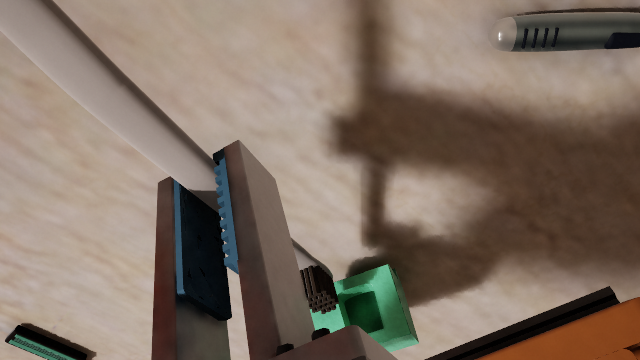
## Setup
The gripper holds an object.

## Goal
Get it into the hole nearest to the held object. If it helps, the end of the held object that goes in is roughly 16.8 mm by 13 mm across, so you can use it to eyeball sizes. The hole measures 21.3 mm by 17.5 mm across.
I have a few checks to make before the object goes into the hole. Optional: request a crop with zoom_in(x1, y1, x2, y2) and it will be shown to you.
zoom_in(250, 180, 430, 360)
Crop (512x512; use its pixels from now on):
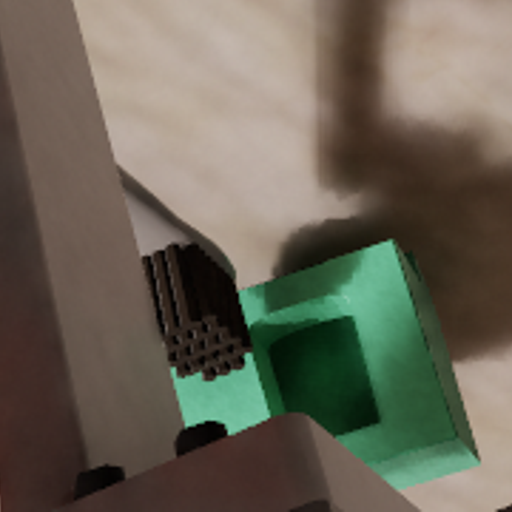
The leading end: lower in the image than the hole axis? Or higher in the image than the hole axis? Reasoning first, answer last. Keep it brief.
Leading end at (219, 329), hole at (311, 370)
Gap along the axis ≈ 6.6 mm
Pushed straight in, it lands at (231, 339)
Its miss has a component of 36.6 px toward the top of the picture
Scale that way ≈ 6.42 px/mm
Offset = 36.6 / 6.42 = 5.7 mm
Answer: Higher
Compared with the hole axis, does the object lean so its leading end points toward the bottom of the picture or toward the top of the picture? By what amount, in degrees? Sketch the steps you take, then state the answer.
Leading end at (219, 329)
20 mm back along its center line: (163, 280)
If it were straight, that would be at (179, 297)
The difference has a component of 19.0 px toward the top of the picture
At about 6.87 px/mm, that's 19.0 / 6.87 = 2.8 mm
Its back end leans asin(2.8 / 20) = 8° that way, so its leading end points toward the bottom of the picture
Answer: Down, 8 degrees
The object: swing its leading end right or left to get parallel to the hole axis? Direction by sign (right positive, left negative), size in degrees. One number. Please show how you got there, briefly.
Leading end at (219, 329)
20 mm back along its center line: (163, 280)
If it were straight, that would be at (179, 297)
The difference has a component of 16.8 px left
At about 6.62 px/mm, that's 16.8 / 6.62 = 2.5 mm
Its back end leans asin(2.5 / 20) = 7° that way, so its leading end points right
Answer: -7
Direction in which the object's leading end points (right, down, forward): [0.42, 0.54, 0.73]
